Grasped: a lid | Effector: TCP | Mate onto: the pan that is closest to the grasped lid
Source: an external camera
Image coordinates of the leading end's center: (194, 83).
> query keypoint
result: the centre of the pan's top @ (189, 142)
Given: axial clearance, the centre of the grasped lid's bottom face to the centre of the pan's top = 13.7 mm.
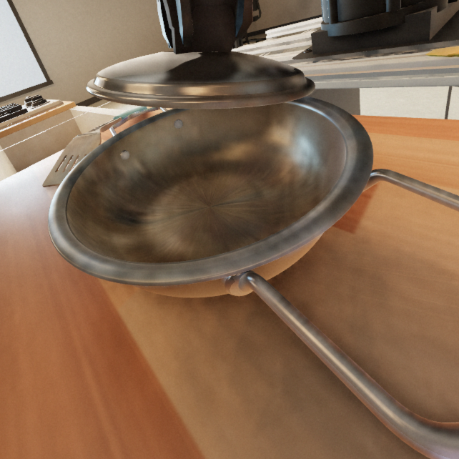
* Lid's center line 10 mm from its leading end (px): (195, 59)
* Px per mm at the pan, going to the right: 2.9
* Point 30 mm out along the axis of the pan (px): (162, 58)
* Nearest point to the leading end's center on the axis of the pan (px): (178, 106)
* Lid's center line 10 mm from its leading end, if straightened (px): (188, 60)
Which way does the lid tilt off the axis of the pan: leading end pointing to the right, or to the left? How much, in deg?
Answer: 16.2° left
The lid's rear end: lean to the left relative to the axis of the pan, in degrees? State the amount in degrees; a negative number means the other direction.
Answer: -16.2
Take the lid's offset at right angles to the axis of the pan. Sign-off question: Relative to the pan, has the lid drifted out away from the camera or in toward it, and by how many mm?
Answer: Out away from the camera, 28.7 mm
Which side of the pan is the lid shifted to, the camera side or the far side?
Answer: The far side, 28.7 mm.
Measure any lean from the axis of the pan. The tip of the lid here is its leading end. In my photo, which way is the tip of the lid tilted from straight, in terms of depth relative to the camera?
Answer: Toward the camera
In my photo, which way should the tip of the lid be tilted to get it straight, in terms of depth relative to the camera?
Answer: Away from the camera
